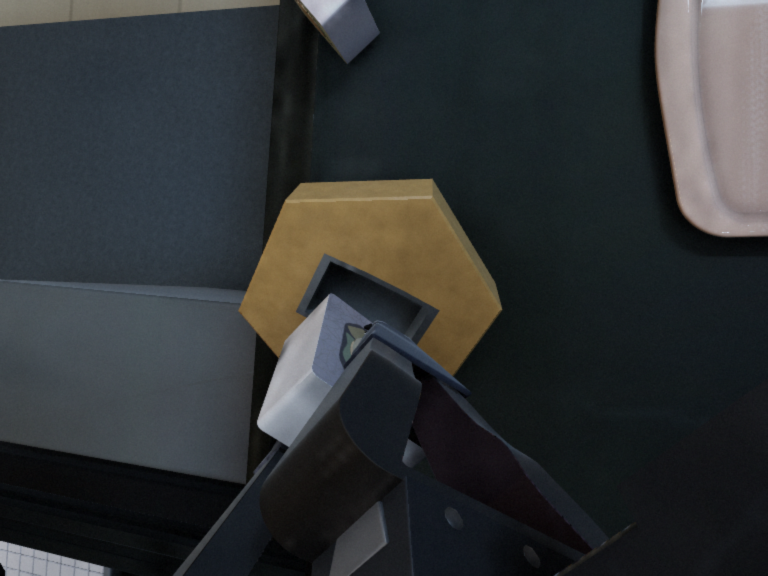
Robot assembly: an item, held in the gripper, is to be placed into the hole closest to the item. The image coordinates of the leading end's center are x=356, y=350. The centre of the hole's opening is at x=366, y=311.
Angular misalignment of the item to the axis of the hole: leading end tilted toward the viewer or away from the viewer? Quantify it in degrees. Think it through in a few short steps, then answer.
If it were straight, the item would be seen about 35° from end-on
It's seen about 35° from end-on
Its back end leans 35 - 35 = 0°
Final answer: 0°

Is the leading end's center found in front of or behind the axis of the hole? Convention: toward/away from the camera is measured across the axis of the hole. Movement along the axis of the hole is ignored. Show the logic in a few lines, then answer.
Leading end at x=356, y=350, hole at x=366, y=311
Gap along the axis ≈ 27.8 mm
Pushed straight in, it lands at x=367, y=305
Its miss has a component of 5.6 px toward the viewer
Scale that way ≈ 2.47 px/mm
Offset = 5.6 / 2.47 = 2.3 mm
Final answer: in front

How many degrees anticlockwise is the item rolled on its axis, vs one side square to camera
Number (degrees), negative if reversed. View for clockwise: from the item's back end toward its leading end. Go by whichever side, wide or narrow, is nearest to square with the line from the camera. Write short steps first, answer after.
Across its leading end, its midline runs from x=307, y=315 to x=401, y=382
Square to the camera, that would run from x=295, y=343 to x=417, y=356
So it's rolled about 35° clockwise
Final answer: -35

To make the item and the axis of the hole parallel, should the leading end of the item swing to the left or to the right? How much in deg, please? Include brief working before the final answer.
Leading end at x=356, y=350
10 mm back along its center line: x=354, y=370
If it were straight, that would be at x=351, y=370
The difference has a component of 2.6 px to the right
At about 3.56 px/mm, that's 2.6 / 3.56 = 0.7 mm
Its back end leans asin(0.7 / 10) = 4° that way, so its leading end points to the left
Final answer: right, 4°

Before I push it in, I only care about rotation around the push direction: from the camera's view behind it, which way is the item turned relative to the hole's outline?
Clockwise

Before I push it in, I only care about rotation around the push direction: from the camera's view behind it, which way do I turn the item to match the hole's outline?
Counterclockwise
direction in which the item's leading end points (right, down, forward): [0.02, -0.47, 0.88]
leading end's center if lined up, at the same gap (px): x=355, y=356
